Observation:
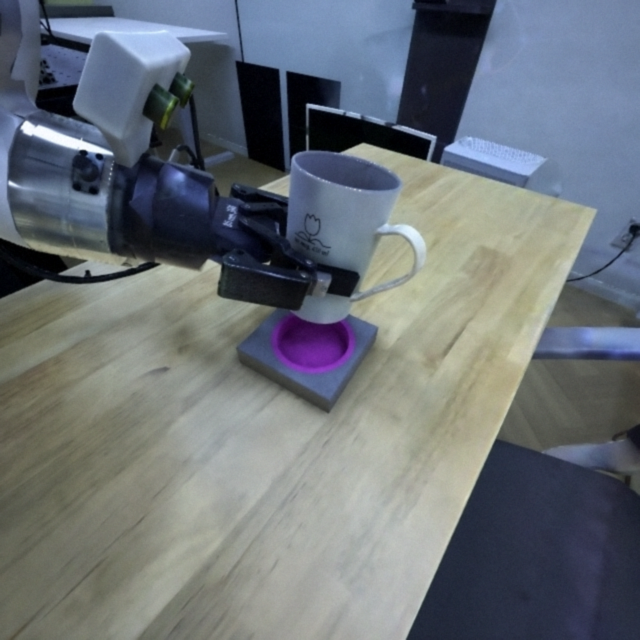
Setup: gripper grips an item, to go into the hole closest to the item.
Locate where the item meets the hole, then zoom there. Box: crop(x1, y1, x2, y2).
crop(170, 150, 450, 430)
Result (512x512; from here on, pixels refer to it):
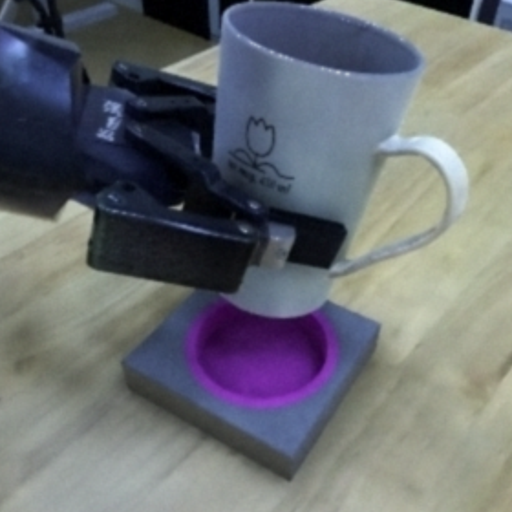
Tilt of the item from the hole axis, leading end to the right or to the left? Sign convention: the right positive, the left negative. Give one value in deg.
-9
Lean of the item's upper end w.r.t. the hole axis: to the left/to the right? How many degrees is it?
9 degrees right
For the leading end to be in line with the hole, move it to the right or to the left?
Left
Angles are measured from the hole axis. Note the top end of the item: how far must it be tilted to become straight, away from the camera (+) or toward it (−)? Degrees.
-5°
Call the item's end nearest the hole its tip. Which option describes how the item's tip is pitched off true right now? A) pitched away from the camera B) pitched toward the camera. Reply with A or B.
B
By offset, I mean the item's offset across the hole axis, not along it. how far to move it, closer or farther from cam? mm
closer, 28.4 mm
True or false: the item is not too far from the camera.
False
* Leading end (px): (269, 277)
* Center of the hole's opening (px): (261, 343)
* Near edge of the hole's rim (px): (260, 398)
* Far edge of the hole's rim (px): (263, 296)
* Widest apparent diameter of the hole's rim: 132 px
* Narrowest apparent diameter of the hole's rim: 101 px
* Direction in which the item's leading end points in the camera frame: [-0.19, 0.74, 0.65]
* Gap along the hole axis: 22.3 mm
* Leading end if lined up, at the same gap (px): (262, 315)
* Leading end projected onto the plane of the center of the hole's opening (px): (268, 305)
